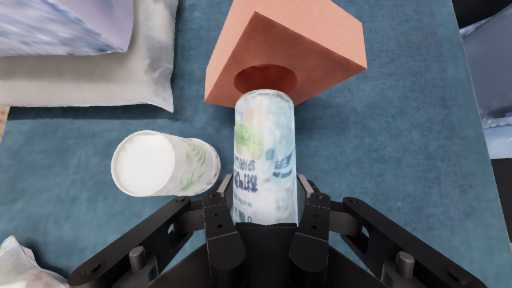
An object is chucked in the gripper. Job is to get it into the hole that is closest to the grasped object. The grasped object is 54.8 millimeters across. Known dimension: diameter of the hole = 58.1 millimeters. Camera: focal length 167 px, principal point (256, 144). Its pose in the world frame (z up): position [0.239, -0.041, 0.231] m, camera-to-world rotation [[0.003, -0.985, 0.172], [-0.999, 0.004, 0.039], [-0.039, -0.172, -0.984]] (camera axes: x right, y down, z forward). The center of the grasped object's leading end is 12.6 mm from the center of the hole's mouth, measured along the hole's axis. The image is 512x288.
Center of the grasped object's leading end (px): (264, 101)
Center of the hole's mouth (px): (265, 84)
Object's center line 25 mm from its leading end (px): (264, 126)
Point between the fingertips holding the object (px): (264, 185)
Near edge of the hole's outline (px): (265, 64)
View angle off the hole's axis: 61°
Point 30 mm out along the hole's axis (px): (265, 115)
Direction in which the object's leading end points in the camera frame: [0.00, -0.99, 0.17]
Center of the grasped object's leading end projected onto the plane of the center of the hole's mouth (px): (264, 89)
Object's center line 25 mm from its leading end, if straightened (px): (264, 126)

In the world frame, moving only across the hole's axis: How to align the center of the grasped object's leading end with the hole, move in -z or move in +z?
+z

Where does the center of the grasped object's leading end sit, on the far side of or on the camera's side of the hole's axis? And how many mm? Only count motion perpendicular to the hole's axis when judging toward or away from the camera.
8.7 mm to the far side

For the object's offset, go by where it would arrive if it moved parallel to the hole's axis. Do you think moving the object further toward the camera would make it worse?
No

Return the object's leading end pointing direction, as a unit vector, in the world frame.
[1.00, 0.00, 0.01]

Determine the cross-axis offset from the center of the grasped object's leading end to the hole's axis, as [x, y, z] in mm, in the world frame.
[0.0, -0.9, 8.7]

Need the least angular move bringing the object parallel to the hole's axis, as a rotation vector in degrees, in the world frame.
[0, 0, 0]
